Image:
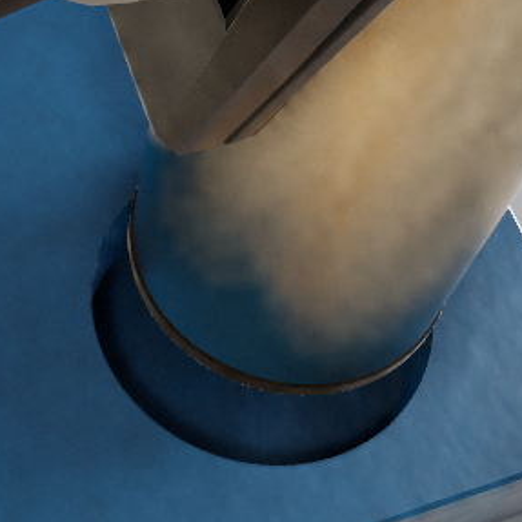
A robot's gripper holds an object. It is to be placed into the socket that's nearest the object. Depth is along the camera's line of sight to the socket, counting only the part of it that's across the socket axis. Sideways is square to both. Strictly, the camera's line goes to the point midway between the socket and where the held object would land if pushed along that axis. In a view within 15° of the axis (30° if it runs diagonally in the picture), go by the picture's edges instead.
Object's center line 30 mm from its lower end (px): x=364, y=57
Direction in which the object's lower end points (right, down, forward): [-0.14, 0.42, 0.89]
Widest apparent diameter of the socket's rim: 347 px
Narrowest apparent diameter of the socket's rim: 301 px
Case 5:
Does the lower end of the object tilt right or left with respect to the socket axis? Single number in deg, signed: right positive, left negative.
1
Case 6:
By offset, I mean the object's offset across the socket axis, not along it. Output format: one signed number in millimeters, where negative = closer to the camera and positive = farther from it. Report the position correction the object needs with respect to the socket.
-5.3
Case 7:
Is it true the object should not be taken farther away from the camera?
Yes
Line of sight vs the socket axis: 30°
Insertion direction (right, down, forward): [-0.15, 0.42, 0.89]
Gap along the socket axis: 0.0027 m
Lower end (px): x=289, y=247
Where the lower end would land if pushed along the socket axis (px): x=284, y=260
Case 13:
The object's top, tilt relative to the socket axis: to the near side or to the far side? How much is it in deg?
0°
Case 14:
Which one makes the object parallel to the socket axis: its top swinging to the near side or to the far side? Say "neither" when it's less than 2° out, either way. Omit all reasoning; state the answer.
neither
